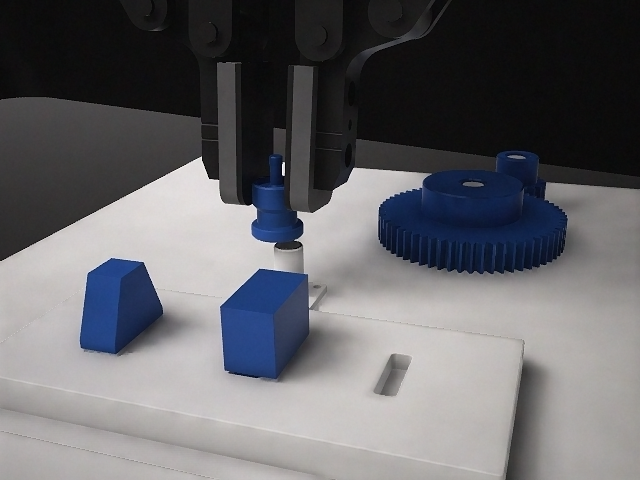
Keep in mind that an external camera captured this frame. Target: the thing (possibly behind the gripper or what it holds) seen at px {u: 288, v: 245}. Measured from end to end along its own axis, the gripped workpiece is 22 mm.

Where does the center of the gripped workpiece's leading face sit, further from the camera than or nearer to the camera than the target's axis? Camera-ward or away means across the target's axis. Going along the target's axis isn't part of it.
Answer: further

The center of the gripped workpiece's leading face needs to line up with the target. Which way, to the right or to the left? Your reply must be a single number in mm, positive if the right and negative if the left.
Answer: 2.9
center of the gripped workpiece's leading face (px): [277, 234]
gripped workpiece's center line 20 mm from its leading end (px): [275, 164]
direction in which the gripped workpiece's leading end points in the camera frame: [0.00, 0.94, 0.35]
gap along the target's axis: 2.8 mm
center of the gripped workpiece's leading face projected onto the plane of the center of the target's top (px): [277, 243]
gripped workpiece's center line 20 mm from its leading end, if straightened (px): [275, 164]
